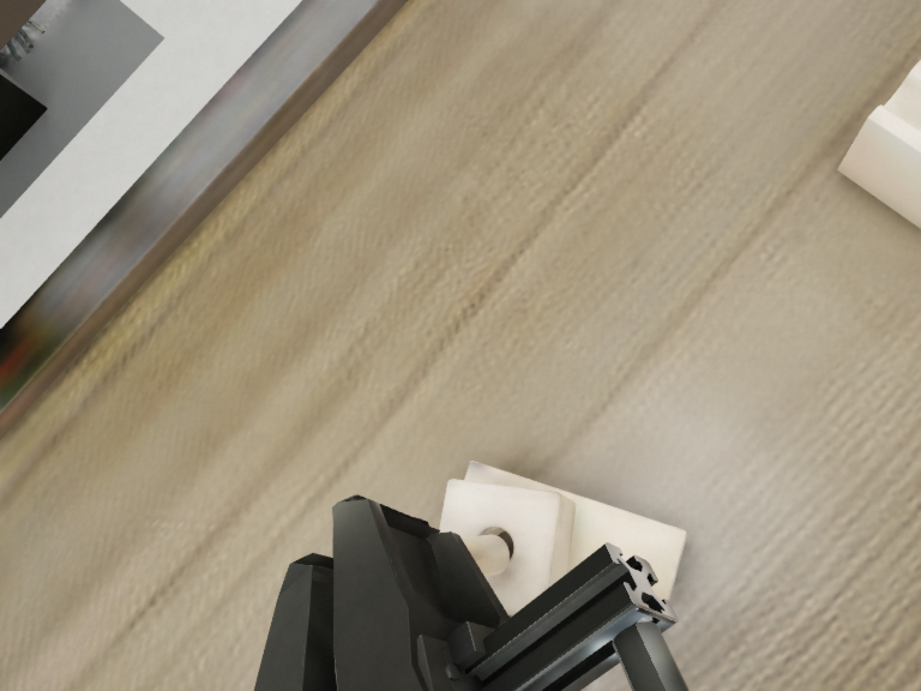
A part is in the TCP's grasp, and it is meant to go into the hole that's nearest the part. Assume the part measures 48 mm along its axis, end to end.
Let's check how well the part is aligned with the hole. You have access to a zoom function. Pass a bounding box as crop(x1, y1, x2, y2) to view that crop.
crop(450, 490, 570, 610)
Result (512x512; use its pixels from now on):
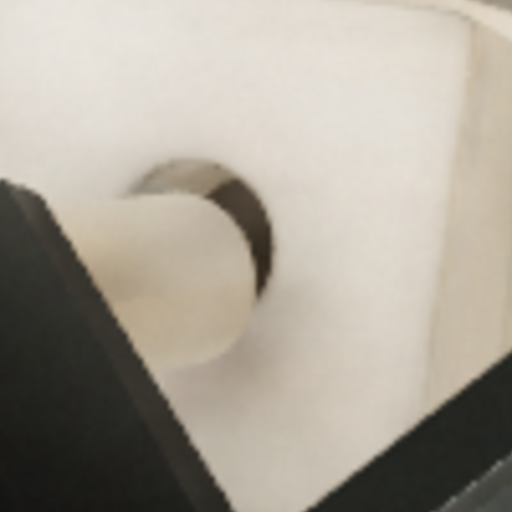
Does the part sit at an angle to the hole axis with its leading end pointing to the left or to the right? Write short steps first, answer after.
Leading end at [186, 277]
10 mm back along its center line: [90, 293]
If it were straight, that would be at [143, 275]
The difference has a component of 54.8 px to the left
At about 18.24 px/mm, that's 54.8 / 18.24 = 3.0 mm
Its back end leans asin(3.0 / 10) = 17° that way, so its leading end points to the right
So: right
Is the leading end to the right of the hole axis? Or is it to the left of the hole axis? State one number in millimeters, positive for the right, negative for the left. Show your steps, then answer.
Leading end at [186, 277], hole at [190, 246]
Gap along the axis ≈ 3.2 mm
Pushed straight in, it lands at [199, 278]
Its miss has a component of 8.6 px to the right
Scale that way ≈ 17.17 px/mm
Offset = 8.6 / 17.17 = 0.5 mm
So: 0.5
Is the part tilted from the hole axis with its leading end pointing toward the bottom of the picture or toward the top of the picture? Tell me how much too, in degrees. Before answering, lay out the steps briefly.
Leading end at [186, 277]
10 mm back along its center line: [90, 293]
If it were straight, that would be at [143, 275]
The difference has a component of 18.1 px toward the bottom of the picture
At about 19.53 px/mm, that's 18.1 / 19.53 = 0.9 mm
Its back end leans asin(0.9 / 10) = 5° that way, so its leading end points toward the top of the picture
So: up, 5°
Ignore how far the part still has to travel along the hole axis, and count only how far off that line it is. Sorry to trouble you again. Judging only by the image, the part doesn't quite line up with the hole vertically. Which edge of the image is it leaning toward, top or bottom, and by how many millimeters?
Bottom, 1.8 mm
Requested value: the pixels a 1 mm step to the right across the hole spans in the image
17.1
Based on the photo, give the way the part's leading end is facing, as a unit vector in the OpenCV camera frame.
[0.55, 0.14, 0.83]
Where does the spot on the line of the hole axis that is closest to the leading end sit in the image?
[177, 244]
